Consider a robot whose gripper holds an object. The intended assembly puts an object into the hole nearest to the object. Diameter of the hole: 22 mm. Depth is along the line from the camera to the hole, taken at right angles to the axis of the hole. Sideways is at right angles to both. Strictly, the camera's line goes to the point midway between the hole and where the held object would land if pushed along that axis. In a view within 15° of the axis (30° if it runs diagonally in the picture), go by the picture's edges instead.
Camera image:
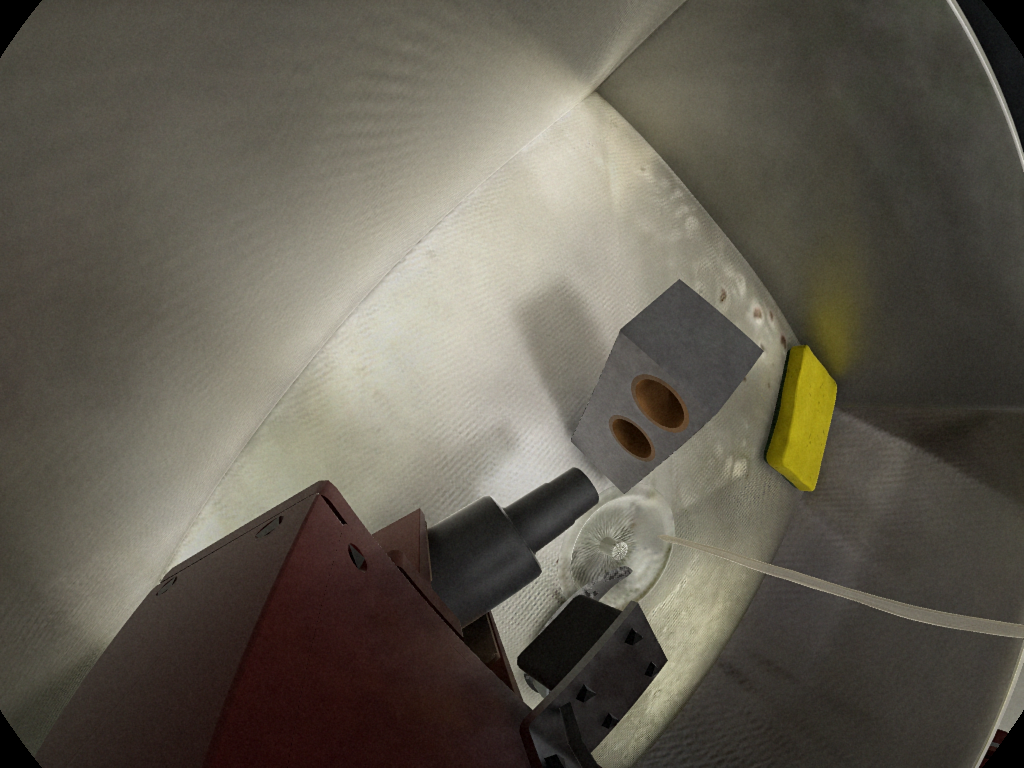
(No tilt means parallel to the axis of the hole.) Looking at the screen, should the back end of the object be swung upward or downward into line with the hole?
downward
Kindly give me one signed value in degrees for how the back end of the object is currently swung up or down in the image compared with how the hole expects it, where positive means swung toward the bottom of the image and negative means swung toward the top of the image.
-8°
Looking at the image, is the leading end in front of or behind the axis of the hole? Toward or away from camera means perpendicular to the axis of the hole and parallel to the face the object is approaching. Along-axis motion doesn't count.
in front
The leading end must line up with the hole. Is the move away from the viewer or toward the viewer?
away
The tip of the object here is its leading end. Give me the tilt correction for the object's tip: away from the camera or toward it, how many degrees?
Away from the camera, 4°
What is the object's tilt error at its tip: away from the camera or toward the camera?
The tip is off by 4° toward the camera.
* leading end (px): (586, 484)
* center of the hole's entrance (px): (631, 438)
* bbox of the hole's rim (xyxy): [612, 418, 651, 457]
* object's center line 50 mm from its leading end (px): (477, 558)
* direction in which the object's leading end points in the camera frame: [0.83, -0.51, 0.23]
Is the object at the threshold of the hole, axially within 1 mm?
no
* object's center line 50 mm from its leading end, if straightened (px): (488, 572)
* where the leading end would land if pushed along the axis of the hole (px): (638, 432)
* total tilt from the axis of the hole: 9°
